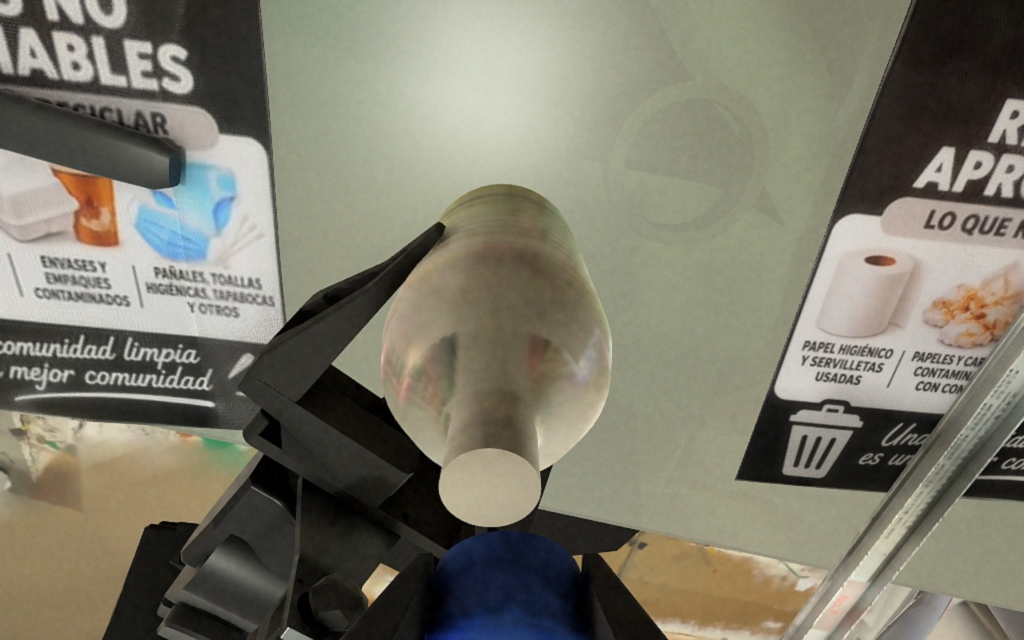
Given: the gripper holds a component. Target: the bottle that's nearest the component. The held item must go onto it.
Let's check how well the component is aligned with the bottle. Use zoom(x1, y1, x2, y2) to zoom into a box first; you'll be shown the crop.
zoom(360, 310, 690, 640)
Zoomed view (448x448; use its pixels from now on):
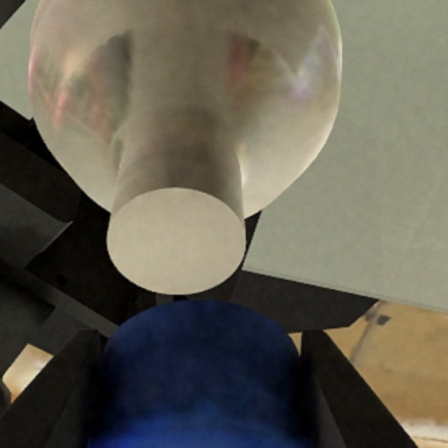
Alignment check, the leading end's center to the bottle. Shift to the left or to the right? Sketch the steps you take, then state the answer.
Leading end at x=200, y=369, bottle at x=176, y=243
Gap along the axis ≈ 24.6 mm
Pushed straight on, it lands at x=202, y=244
Its miss has a component of 25.8 px to the right
Scale that way ≈ 5.76 px/mm
Offset = 25.8 / 5.76 = 4.5 mm
Final answer: left
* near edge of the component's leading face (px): x=204, y=298
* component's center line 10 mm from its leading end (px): x=200, y=439
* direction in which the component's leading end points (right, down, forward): [0.00, -0.45, 0.89]
